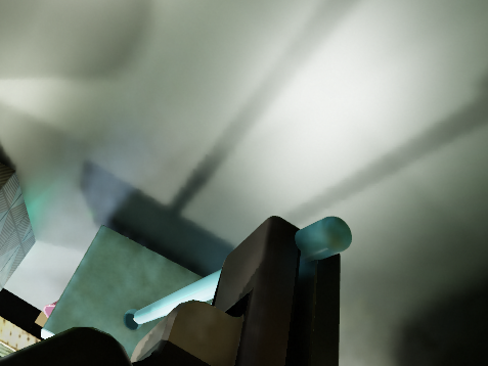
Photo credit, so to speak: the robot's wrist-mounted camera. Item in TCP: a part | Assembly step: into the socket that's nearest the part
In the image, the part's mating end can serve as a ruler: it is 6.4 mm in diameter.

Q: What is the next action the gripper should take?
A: Tilt the part's rear end 4 deg toward the top of the picture, pivoting on its leading end. Then slide it straight in.

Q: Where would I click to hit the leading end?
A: (134, 319)

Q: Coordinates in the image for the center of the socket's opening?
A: (133, 319)

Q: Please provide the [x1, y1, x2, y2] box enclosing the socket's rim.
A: [123, 308, 143, 329]

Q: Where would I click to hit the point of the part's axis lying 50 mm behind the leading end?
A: (158, 309)

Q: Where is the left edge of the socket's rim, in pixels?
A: (123, 318)

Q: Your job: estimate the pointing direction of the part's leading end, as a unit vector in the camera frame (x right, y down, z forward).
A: [-0.30, 0.37, 0.88]

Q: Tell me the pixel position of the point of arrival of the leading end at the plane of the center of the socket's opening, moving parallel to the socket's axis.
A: (134, 319)
